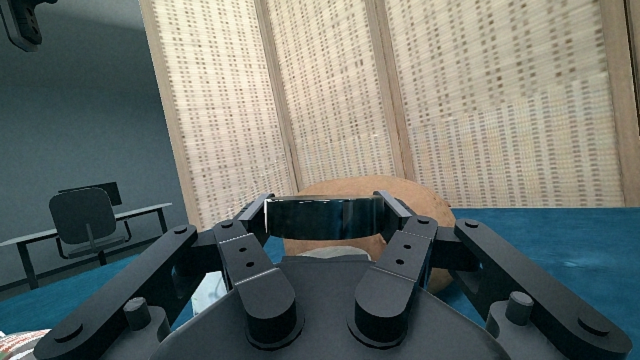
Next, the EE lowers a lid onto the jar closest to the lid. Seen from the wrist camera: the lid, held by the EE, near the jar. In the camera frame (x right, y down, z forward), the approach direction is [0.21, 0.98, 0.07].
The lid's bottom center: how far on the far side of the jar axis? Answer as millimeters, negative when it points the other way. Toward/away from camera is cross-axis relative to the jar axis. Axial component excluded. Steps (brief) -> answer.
Bottom at (324, 227), jar at (317, 266)
Gap along the axis ≈ 18.5 mm
Pushed straight on, it lands at (331, 259)
Its miss has a component of 3.7 px away from the camera
Scale that way ≈ 0.75 px/mm
Offset = 3.7 / 0.75 = 4.9 mm
=> 4.9
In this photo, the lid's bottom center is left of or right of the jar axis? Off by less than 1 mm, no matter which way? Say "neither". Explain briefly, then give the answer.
Bottom at (324, 227), jar at (317, 266)
Gap along the axis ≈ 18.5 mm
Pushed straight on, it lands at (331, 259)
Its miss has a component of 14.8 px right
Scale that way ≈ 1.82 px/mm
Offset = 14.8 / 1.82 = 8.1 mm
=> right
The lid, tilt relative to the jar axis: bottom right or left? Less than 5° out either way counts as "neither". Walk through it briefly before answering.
Bottom at (324, 227)
10 mm back along its center line: (324, 209)
If it were straight, that would be at (320, 210)
The difference has a component of 3.5 px right
At about 1.8 px/mm, that's 3.5 / 1.8 = 1.9 mm
Its top leans asin(1.9 / 10) = 11° that way, so its bottom points left
=> left
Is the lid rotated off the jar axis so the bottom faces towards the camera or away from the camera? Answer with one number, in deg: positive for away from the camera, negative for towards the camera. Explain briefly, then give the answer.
If it were straight, the lid would be seen about 75° from end-on
It's seen about 80° from end-on
Its top leans 80 - 75 = 5° away from the camera, so its bottom points towards the camera
=> -5
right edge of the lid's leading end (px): (381, 226)
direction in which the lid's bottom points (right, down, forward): [0.02, 1.00, -0.03]
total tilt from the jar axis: 12°
